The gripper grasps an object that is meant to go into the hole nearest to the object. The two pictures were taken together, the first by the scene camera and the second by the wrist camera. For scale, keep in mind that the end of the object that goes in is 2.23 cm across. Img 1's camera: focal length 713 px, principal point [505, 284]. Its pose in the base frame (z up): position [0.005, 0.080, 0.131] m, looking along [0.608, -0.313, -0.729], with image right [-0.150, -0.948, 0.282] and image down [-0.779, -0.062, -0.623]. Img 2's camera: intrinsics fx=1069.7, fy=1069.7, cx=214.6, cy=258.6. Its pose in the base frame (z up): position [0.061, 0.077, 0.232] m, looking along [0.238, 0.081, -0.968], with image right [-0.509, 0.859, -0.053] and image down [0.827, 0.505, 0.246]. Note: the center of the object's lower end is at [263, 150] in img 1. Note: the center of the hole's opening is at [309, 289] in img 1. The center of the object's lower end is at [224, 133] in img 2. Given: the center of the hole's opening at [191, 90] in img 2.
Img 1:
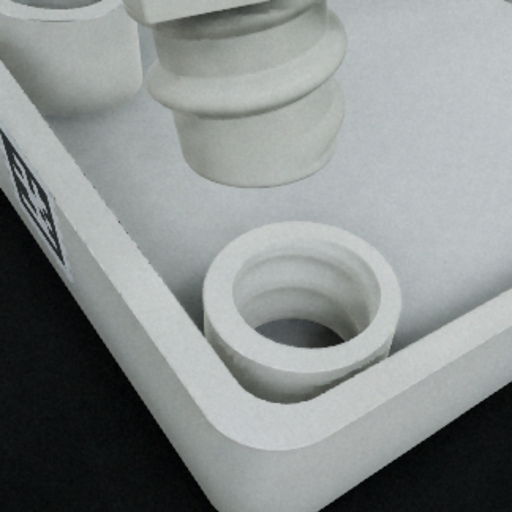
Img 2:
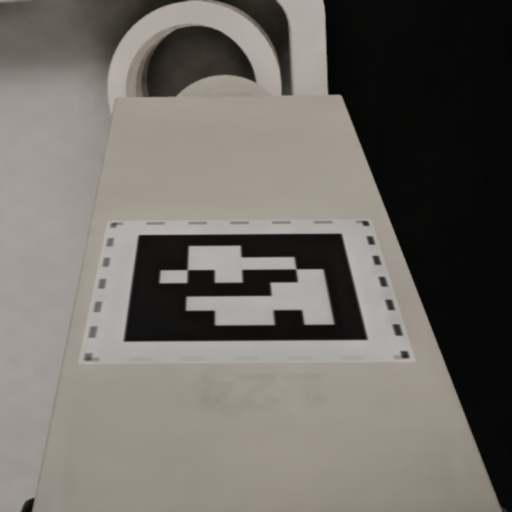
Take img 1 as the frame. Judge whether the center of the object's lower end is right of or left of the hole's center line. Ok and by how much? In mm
left, 8.4 mm
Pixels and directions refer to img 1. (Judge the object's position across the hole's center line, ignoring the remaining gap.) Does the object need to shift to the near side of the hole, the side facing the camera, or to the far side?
far
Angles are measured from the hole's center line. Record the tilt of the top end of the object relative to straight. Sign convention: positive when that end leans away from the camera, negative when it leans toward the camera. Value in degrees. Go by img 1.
9°
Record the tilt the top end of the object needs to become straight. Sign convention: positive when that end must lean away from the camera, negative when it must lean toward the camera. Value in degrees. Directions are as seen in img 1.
-9°
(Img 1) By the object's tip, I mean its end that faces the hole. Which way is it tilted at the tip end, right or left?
right
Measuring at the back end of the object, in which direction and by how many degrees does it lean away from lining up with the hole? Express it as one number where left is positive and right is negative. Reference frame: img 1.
+10°
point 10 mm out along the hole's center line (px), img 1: [314, 251]
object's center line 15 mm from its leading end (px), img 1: [245, 44]
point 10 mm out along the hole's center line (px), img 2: [187, 96]
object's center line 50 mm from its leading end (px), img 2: [234, 283]
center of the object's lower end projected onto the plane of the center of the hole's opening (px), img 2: [231, 112]
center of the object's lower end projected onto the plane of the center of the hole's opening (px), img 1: [257, 288]
